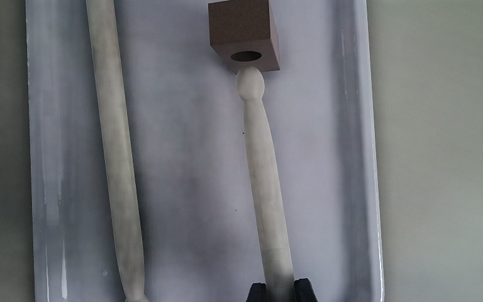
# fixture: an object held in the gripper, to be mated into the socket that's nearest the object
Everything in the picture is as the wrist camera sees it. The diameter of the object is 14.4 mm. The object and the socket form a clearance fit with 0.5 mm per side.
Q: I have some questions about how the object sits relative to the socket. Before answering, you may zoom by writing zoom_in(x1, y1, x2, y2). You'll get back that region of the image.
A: zoom_in(190, 20, 340, 170)
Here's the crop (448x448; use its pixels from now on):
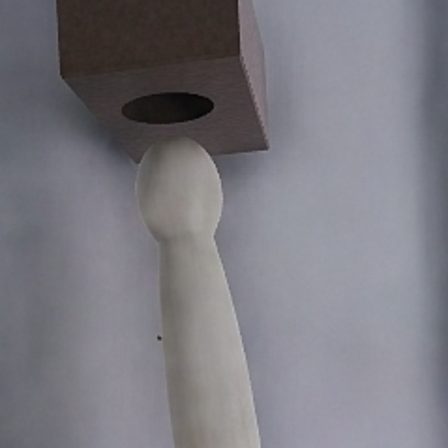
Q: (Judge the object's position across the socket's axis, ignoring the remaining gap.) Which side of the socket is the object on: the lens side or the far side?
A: the far side
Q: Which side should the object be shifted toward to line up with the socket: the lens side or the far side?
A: the lens side
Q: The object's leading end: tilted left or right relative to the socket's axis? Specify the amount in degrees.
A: 6 deg left
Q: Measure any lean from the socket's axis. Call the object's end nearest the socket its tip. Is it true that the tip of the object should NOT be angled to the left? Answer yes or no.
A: yes
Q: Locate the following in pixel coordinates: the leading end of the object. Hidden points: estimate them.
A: (170, 136)
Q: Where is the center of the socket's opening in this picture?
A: (167, 109)
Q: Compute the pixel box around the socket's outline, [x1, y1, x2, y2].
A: [121, 92, 214, 123]
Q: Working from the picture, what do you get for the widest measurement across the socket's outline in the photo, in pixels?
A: 93
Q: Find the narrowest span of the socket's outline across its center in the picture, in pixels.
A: 31
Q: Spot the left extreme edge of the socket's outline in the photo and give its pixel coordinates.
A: (121, 111)
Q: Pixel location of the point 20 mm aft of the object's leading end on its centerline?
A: (188, 254)
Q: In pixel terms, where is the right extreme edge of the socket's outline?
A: (214, 106)
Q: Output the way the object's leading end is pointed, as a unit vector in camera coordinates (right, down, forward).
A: [-0.15, -0.99, 0.05]
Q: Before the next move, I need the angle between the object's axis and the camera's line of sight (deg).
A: 72
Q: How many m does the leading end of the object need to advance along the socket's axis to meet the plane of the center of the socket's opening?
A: 0.0040 m
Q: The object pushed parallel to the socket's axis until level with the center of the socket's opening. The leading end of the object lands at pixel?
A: (168, 113)
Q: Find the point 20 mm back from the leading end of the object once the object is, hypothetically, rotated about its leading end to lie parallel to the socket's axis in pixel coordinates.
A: (176, 256)
